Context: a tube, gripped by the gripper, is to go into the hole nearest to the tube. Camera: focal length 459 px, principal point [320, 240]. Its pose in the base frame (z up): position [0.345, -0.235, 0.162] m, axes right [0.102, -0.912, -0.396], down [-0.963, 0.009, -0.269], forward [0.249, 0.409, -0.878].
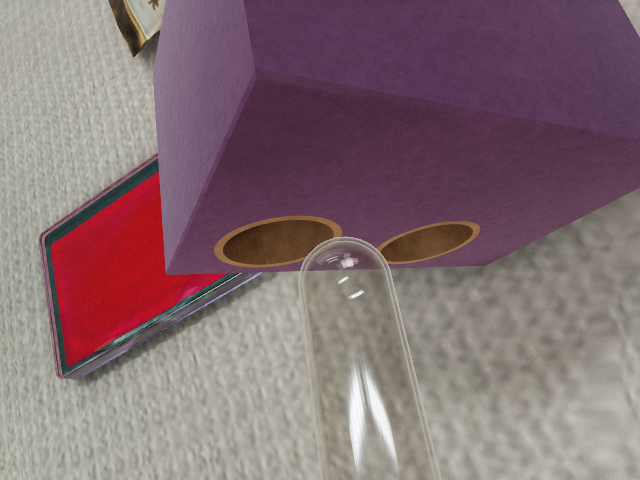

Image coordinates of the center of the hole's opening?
[279, 244]
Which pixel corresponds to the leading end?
[337, 244]
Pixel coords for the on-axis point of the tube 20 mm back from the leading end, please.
[353, 328]
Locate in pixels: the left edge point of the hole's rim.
[224, 254]
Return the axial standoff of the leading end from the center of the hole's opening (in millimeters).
2.7
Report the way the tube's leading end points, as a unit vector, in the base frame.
[0.92, 0.33, -0.20]
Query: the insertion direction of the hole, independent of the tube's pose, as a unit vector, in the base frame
[0.95, 0.31, 0.00]
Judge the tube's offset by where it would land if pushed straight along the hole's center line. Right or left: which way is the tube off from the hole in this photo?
It's off to the right.
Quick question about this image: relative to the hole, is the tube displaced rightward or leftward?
It's displaced rightward.
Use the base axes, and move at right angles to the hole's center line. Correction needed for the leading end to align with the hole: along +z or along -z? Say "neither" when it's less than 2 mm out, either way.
+z
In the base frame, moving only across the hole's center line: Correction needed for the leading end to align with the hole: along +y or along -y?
+y
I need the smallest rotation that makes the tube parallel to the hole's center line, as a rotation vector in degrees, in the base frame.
[3, -11, -2]
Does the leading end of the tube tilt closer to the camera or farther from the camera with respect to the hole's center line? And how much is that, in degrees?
11 deg farther
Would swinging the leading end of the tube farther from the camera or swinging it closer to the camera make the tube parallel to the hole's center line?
closer
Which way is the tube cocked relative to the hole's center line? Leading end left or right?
right
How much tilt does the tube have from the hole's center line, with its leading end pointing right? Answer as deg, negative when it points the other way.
2
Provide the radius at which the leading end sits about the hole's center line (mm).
12.9
